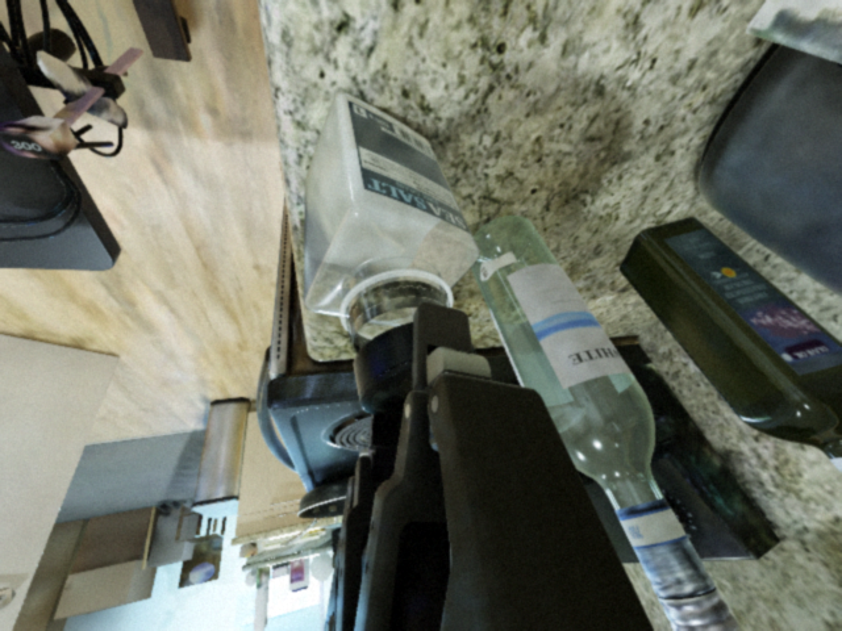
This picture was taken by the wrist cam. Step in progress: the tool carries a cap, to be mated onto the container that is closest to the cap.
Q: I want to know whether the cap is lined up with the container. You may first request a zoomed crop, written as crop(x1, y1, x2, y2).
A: crop(320, 270, 510, 460)
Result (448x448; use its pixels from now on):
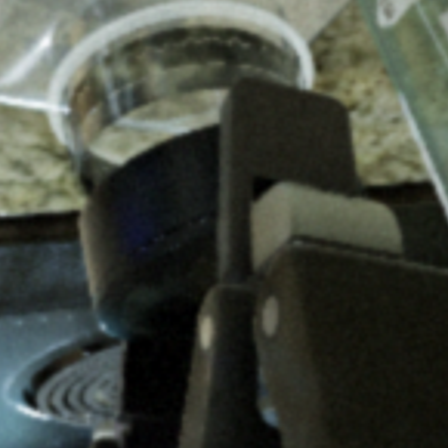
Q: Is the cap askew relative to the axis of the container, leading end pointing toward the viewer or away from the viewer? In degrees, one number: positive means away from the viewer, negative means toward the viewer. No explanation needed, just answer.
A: -3
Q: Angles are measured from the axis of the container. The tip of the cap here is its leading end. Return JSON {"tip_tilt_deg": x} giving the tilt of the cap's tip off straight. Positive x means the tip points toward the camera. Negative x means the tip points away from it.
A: {"tip_tilt_deg": 3}
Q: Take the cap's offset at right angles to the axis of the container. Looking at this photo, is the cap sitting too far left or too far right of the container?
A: It's sitting too far right.
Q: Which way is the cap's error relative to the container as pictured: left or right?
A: Right
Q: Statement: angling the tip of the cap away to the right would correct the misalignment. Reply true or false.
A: true
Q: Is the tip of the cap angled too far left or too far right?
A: Too far left
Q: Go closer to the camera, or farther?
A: Closer.
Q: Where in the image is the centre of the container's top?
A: (198, 162)
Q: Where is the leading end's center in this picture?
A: (217, 196)
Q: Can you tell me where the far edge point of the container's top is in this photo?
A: (211, 219)
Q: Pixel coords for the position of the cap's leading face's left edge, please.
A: (82, 235)
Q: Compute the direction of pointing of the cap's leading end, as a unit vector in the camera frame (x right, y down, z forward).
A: [-0.27, -0.80, 0.54]
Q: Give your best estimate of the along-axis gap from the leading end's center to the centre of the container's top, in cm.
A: 0.5 cm
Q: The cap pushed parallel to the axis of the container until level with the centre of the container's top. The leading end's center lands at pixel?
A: (212, 174)
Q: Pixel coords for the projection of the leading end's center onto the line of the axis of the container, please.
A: (203, 185)
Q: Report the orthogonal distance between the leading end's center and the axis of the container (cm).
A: 0.6 cm
